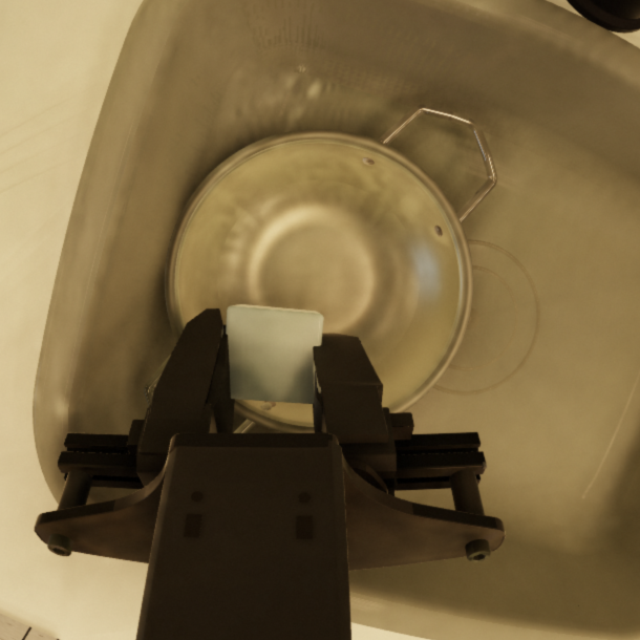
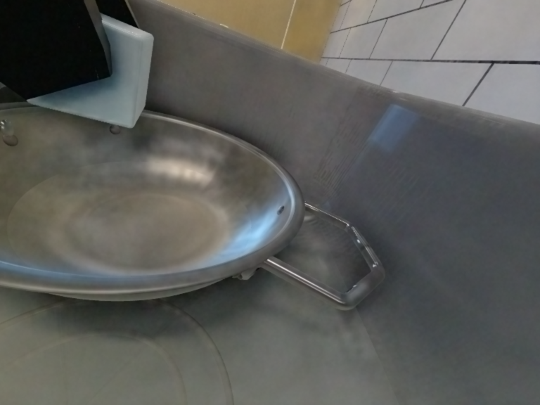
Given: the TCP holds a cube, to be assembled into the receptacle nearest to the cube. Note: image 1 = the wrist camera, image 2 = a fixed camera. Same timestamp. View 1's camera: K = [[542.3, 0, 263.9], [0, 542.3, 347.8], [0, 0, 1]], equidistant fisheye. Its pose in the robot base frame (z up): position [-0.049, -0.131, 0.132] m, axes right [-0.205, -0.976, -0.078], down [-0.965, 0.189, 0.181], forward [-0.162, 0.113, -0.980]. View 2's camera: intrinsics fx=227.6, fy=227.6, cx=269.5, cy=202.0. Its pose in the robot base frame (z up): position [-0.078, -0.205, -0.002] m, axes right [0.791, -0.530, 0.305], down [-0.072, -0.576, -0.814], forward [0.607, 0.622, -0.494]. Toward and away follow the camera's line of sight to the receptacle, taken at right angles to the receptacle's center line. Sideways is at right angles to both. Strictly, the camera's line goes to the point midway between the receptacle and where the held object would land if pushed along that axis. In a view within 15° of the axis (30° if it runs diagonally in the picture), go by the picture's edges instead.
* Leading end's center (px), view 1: [276, 345]
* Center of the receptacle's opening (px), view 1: [318, 285]
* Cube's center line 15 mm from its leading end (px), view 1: [273, 351]
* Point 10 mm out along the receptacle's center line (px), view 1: [319, 287]
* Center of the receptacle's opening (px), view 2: [159, 156]
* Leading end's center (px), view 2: [96, 106]
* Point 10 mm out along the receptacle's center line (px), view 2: [161, 125]
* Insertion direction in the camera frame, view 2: [-0.31, 0.81, 0.49]
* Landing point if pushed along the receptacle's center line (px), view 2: [98, 131]
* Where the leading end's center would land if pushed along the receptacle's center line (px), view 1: [277, 341]

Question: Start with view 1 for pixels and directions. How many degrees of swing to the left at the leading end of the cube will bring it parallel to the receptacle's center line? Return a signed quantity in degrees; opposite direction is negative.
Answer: -1

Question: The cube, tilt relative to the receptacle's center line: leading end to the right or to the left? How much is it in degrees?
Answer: Left, 1 degree

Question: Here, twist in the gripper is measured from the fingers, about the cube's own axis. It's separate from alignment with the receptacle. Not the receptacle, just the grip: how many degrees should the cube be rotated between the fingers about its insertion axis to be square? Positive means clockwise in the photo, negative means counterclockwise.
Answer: -5°

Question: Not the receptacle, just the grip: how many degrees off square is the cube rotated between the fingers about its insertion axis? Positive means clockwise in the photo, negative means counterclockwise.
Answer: 5°

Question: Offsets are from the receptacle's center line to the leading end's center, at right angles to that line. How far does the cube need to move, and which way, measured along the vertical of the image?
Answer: 17.8 mm toward the top

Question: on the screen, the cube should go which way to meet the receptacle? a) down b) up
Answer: b

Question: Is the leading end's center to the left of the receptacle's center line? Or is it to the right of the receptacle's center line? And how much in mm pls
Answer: Left, 12.7 mm

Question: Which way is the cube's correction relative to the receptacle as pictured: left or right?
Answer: Right

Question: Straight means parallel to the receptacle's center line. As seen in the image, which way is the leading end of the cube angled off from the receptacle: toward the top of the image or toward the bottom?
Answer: bottom

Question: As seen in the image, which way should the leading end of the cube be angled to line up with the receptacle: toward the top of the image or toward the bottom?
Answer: top

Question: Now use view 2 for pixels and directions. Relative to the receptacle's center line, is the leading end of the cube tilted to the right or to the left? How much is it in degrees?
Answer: Left, 4 degrees

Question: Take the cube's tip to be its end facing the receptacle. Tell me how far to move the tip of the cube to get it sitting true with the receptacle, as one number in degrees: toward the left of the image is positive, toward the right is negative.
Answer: -4°
